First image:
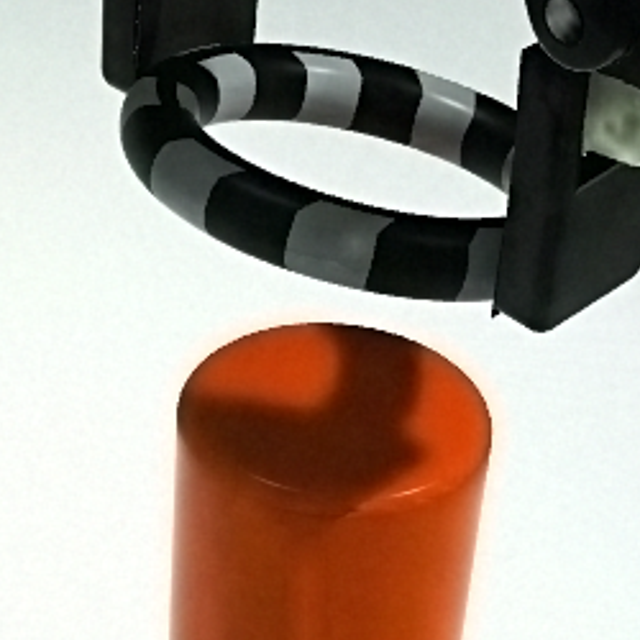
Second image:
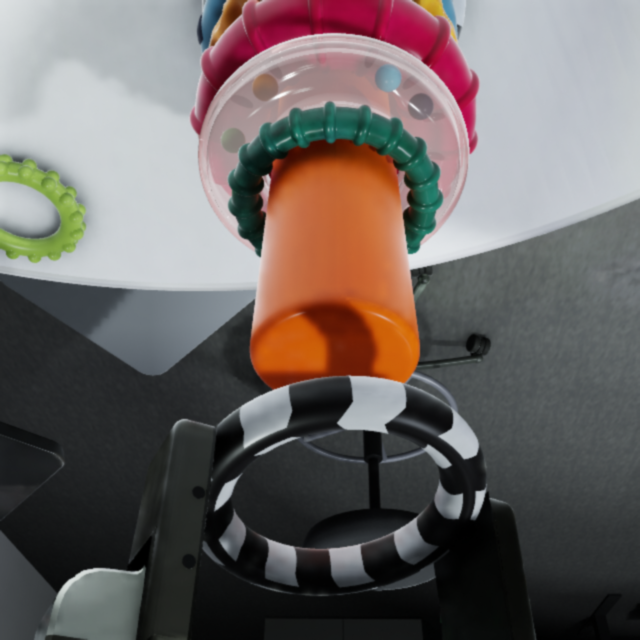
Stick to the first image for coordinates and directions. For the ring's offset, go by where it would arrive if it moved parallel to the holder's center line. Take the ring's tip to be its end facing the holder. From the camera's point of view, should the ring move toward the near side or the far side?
Toward the near side.
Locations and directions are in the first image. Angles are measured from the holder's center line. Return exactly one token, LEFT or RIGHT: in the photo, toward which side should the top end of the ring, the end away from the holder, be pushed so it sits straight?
LEFT
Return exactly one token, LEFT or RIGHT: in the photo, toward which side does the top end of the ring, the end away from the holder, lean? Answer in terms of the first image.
RIGHT
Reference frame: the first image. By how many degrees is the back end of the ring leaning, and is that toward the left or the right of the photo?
9°, toward the right.
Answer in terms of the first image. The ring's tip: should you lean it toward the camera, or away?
away
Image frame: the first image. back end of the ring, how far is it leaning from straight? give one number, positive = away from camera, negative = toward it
+10°
